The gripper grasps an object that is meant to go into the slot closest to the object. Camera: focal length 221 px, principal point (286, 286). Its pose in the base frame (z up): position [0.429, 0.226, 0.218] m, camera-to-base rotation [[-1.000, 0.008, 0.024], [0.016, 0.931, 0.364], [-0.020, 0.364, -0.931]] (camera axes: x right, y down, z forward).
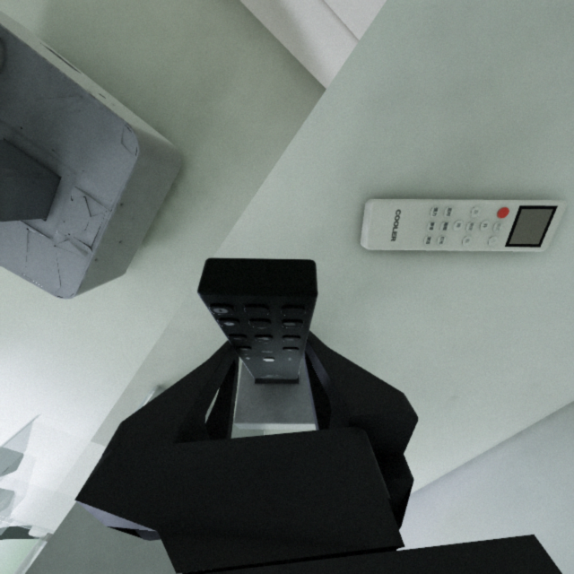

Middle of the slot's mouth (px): (276, 373)
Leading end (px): (275, 370)
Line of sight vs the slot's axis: 19°
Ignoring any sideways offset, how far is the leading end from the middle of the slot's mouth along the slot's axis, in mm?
Hard to tell at this size: about 0 to 23 mm. A closer look would settle it.
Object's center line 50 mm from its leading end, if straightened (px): (271, 346)
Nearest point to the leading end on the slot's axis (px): (275, 370)
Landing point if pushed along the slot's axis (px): (276, 373)
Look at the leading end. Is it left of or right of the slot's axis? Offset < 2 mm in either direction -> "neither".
neither
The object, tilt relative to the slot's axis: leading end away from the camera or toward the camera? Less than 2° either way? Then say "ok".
Away
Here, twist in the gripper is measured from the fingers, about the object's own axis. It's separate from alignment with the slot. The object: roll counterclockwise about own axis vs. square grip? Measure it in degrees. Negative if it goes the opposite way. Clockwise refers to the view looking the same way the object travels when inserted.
-6
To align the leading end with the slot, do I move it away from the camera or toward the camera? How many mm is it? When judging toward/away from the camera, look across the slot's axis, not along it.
Away, 0.3 mm
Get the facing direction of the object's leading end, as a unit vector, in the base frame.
[0.03, 0.80, -0.59]
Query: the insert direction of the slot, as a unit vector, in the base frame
[0.00, 0.88, -0.48]
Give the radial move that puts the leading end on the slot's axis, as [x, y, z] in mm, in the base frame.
[0.0, -0.2, -0.3]
